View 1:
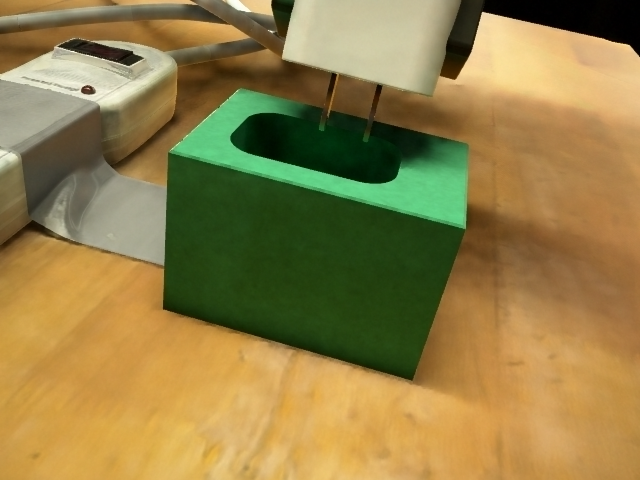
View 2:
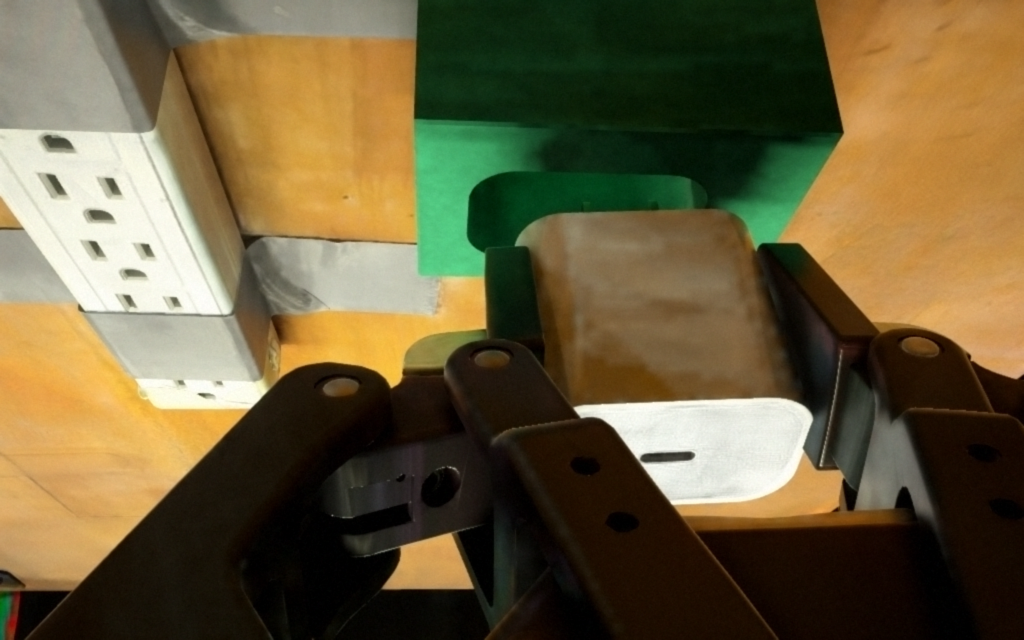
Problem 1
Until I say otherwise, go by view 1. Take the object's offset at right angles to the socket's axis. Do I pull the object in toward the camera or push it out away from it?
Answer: Pull it in toward the camera, 5.8 mm.

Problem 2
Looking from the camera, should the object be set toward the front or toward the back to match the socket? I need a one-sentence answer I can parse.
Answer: It should be set toward the front.

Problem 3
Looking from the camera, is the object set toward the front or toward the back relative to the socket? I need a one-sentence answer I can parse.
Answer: It is set toward the back.

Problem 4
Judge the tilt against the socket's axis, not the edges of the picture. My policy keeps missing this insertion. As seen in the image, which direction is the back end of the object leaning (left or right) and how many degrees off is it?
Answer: Right, 3 degrees

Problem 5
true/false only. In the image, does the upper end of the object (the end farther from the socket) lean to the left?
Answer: false

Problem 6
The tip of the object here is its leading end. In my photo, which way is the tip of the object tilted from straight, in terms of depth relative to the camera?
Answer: Toward the camera

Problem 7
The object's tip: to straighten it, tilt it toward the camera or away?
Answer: Away, by 16°.

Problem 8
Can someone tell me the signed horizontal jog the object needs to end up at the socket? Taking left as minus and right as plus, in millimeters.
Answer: -6.3 mm

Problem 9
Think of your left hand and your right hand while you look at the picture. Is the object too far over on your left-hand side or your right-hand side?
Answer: It's too far over on the right-hand side.

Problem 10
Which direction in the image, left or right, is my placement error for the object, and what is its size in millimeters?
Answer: Right, 6.3 mm
